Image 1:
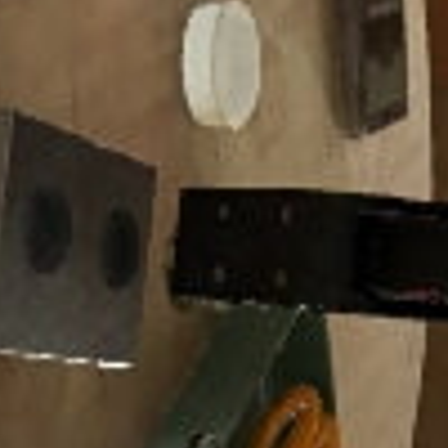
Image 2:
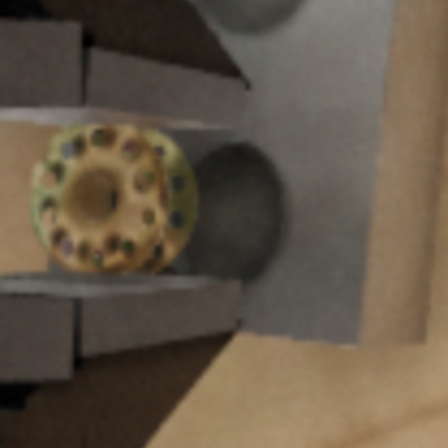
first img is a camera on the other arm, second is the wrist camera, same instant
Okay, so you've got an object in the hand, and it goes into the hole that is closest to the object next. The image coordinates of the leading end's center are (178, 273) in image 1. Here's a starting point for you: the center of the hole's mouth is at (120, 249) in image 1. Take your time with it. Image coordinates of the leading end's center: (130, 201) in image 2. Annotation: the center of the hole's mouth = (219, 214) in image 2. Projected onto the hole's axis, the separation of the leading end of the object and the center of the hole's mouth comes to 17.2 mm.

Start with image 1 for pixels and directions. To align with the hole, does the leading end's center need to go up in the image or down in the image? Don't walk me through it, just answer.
Up
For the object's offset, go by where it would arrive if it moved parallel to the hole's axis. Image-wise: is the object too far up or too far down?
Too far down
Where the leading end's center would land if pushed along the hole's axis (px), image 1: (118, 269)
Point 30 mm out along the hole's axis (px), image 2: (115, 198)
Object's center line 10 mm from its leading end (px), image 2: (101, 201)
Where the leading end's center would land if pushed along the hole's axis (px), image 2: (188, 210)
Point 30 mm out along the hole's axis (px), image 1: (227, 255)
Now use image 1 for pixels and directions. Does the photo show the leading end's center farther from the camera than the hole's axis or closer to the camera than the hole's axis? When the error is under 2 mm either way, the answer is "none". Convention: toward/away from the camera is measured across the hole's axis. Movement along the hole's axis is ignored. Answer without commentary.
none
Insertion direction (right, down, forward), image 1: [-0.81, -0.01, 0.58]
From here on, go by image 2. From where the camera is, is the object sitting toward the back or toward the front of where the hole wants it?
back
